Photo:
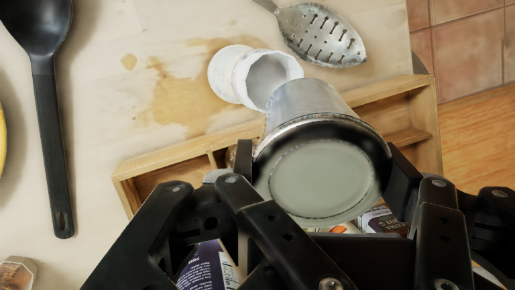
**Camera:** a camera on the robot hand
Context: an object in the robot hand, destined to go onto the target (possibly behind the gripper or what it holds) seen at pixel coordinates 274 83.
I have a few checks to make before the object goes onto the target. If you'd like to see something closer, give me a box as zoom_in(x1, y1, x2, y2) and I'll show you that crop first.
zoom_in(210, 10, 440, 240)
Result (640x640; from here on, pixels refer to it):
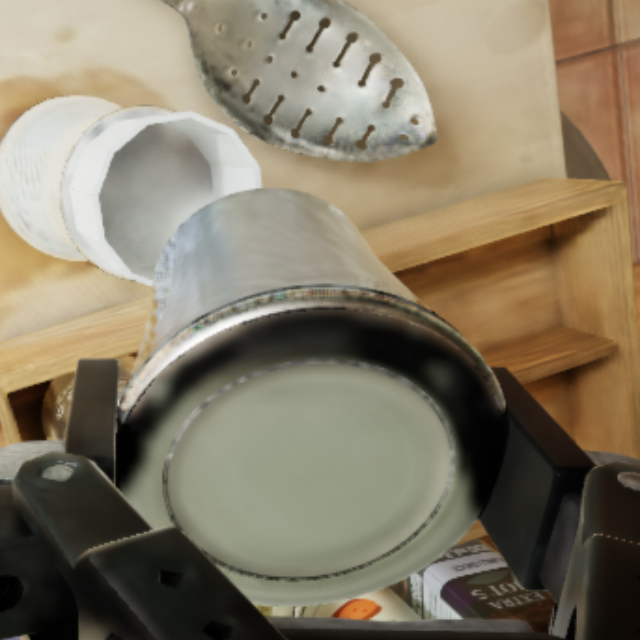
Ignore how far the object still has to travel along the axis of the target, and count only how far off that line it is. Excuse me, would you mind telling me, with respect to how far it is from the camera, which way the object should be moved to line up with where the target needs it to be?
Nearer the camera
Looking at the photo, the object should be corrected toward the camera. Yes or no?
Yes
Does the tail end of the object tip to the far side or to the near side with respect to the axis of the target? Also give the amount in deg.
Near side, 4°
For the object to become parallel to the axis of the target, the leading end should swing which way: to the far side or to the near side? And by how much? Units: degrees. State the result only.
Near side, 4°
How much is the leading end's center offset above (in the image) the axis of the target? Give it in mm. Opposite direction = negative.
-11.9
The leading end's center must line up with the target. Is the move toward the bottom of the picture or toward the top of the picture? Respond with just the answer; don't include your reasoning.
Up
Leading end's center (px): [261, 290]
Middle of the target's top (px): [180, 204]
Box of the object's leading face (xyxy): [151, 186, 372, 380]
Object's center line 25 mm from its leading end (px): [276, 353]
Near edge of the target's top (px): [97, 173]
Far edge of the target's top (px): [258, 233]
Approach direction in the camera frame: [-0.21, -0.24, 0.95]
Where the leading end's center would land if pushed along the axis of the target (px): [226, 274]
